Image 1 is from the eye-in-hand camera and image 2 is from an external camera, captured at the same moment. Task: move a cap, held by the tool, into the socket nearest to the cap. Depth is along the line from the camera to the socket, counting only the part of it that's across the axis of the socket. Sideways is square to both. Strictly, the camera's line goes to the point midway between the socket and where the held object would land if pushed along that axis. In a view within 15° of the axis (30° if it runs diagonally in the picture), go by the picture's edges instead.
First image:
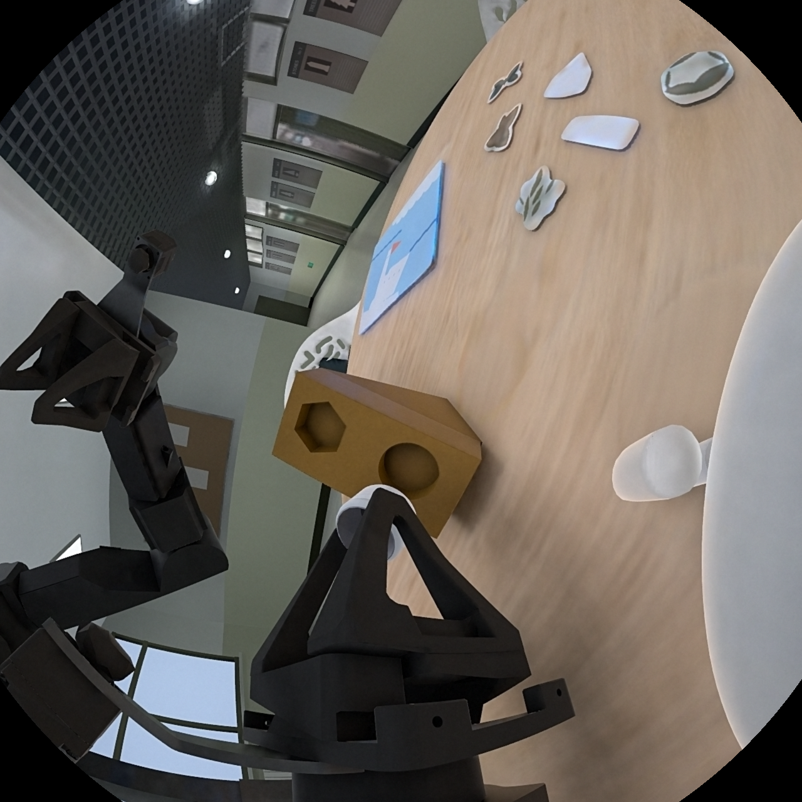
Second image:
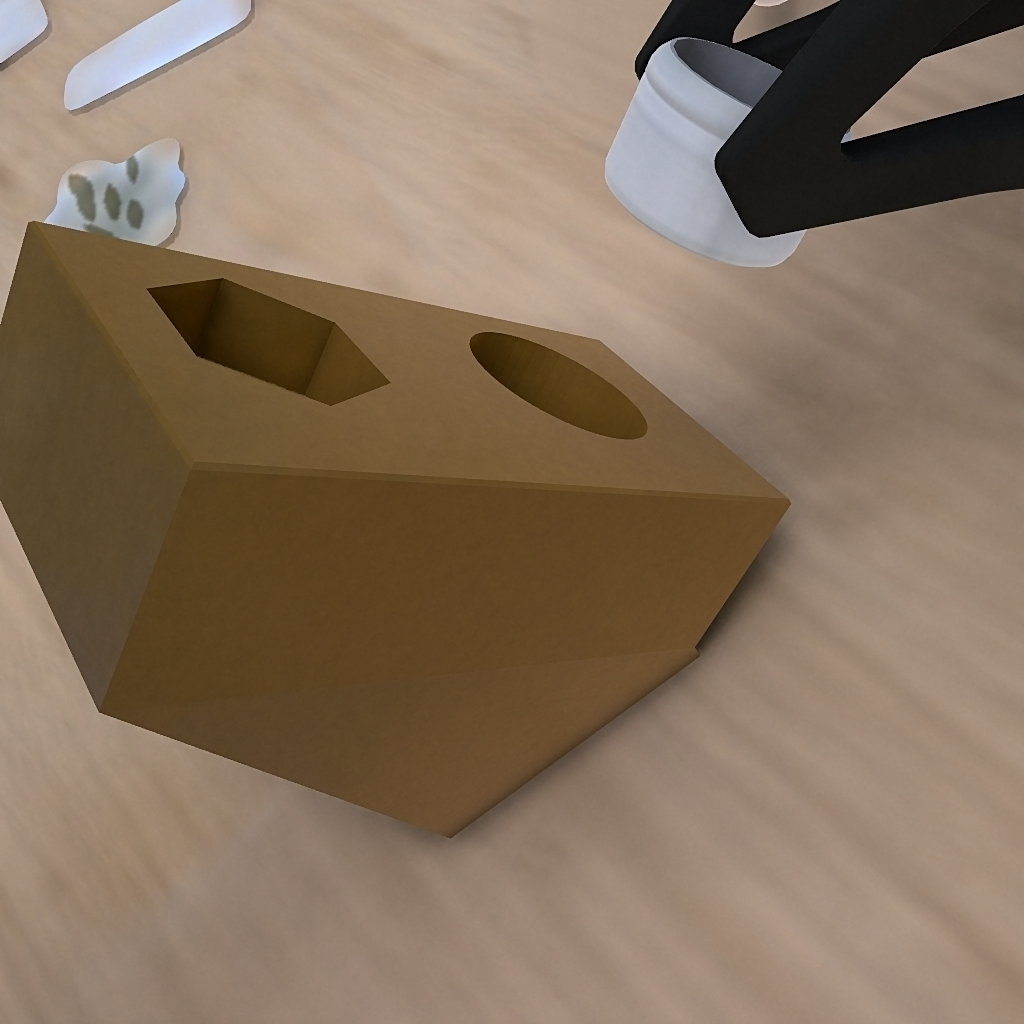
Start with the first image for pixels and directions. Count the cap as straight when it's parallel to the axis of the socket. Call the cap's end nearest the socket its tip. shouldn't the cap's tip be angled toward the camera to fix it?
no
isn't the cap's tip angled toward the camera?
yes
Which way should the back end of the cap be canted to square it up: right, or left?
It should be canted right.
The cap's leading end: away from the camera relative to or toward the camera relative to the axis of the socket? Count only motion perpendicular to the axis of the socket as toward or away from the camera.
away
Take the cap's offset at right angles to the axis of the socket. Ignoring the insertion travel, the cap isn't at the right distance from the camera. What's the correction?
Bring it closer to the camera.
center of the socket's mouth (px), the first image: (408, 472)
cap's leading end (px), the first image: (387, 513)
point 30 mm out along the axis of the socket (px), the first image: (396, 494)
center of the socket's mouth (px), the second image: (559, 383)
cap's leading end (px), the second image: (693, 216)
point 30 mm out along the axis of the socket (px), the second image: (642, 228)
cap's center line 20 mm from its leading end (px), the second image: (755, 95)
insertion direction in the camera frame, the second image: [-0.43, 0.80, 0.41]
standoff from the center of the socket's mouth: 36 mm
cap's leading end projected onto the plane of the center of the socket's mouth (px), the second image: (587, 409)
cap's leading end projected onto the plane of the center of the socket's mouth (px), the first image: (402, 483)
